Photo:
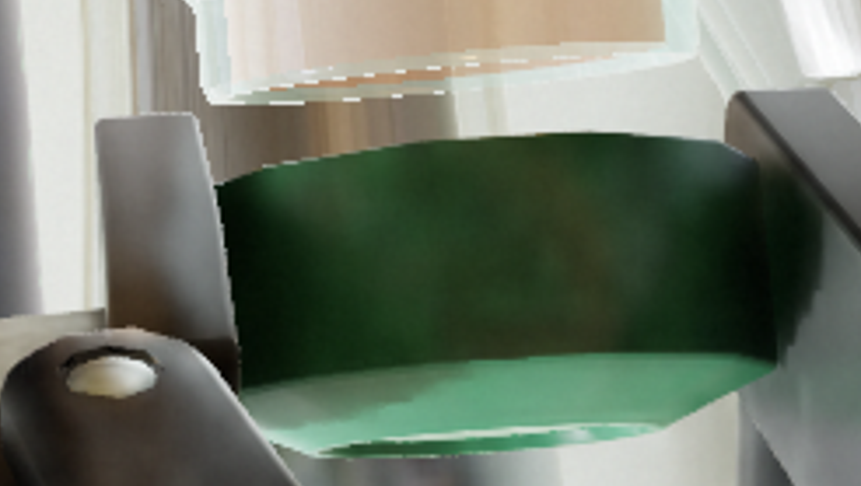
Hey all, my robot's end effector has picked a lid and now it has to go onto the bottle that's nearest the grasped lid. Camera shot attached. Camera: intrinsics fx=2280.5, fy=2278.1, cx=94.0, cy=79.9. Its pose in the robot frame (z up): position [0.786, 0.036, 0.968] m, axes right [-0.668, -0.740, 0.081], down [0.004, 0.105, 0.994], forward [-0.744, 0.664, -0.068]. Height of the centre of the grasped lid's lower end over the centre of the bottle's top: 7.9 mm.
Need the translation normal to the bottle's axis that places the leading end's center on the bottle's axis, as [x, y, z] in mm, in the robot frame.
[0.3, 0.0, 0.0]

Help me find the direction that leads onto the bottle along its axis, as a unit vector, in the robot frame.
[0.00, 0.00, -1.00]

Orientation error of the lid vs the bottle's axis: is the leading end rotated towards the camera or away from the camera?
Away

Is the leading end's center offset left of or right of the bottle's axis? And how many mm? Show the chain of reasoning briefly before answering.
Leading end at (459, 192), bottle at (447, 81)
Gap along the axis ≈ 7.9 mm
Pushed straight on, it lands at (449, 81)
Its miss has a component of 2.1 px right
Scale that way ≈ 14.26 px/mm
Offset = 2.1 / 14.26 = 0.1 mm
Answer: Right, 0.1 mm

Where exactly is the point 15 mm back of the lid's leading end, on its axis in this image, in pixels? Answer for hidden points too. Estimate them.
(480, 405)

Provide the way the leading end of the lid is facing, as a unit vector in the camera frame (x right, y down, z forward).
[-0.06, -0.97, 0.23]

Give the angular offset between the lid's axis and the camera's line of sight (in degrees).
80 degrees

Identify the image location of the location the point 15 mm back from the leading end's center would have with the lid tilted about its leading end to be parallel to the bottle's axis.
(479, 405)

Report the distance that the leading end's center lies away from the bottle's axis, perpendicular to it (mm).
0.3 mm
